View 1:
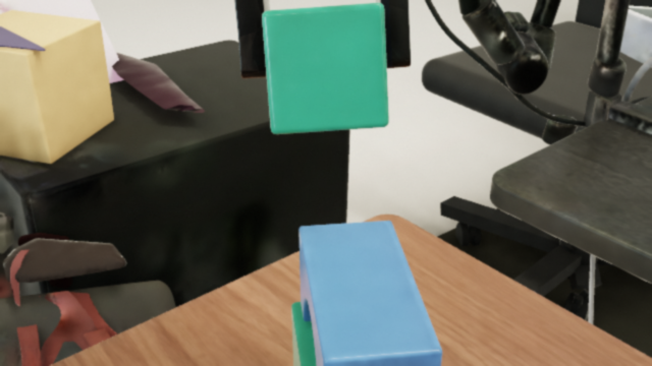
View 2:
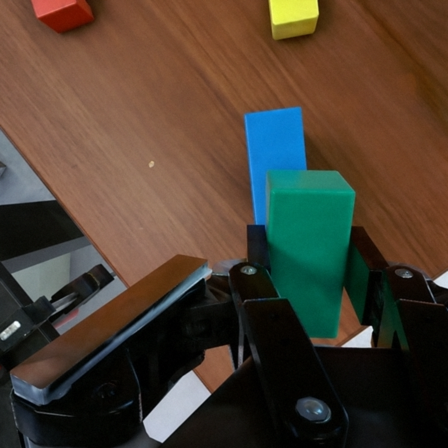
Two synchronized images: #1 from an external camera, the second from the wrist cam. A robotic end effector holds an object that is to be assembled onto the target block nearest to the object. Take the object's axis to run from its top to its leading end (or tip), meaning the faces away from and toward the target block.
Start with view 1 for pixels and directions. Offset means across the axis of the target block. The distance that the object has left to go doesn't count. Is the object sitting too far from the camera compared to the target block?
Yes
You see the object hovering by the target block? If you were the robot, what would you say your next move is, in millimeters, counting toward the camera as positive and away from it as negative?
+29.3 mm
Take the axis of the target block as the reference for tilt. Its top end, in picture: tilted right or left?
left
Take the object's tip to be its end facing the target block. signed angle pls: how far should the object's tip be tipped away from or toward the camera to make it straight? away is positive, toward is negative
+15°
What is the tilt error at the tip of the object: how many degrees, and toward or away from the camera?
15° toward the camera
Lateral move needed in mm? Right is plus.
9.5 mm
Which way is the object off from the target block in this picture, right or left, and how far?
Left, 9.5 mm
